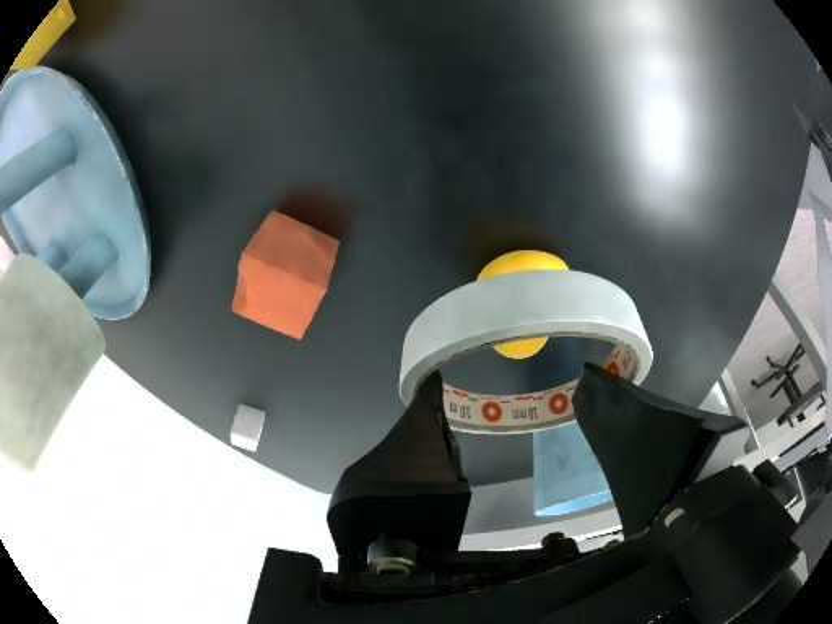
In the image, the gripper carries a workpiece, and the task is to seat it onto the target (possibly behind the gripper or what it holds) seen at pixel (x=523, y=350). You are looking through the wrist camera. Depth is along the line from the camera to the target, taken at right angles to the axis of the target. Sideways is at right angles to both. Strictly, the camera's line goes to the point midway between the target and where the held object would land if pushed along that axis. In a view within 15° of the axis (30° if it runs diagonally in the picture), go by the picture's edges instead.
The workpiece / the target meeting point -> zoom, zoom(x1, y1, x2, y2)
zoom(310, 140, 690, 520)
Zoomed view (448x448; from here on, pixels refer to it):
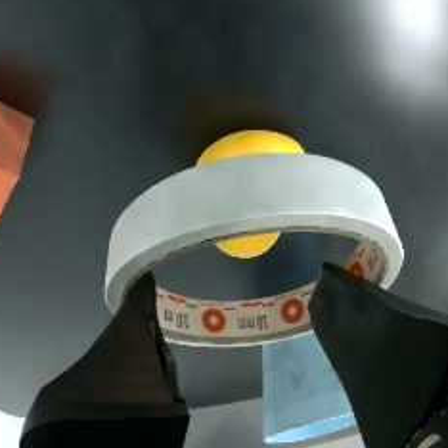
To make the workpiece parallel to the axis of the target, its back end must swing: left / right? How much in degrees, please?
Right, 5 degrees
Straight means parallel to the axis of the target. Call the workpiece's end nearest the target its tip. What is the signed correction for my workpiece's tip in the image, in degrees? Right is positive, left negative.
-5°
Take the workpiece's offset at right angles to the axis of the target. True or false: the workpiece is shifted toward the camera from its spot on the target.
True
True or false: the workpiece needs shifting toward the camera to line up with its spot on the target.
False
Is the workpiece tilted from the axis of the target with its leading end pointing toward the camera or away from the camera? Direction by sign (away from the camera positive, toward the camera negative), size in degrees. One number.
-5
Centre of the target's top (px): (251, 248)
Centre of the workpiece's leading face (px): (250, 251)
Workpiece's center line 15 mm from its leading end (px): (256, 294)
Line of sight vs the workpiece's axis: 60 degrees
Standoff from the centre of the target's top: 6 mm
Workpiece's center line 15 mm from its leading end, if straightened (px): (259, 291)
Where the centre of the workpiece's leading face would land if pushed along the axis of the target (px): (247, 237)
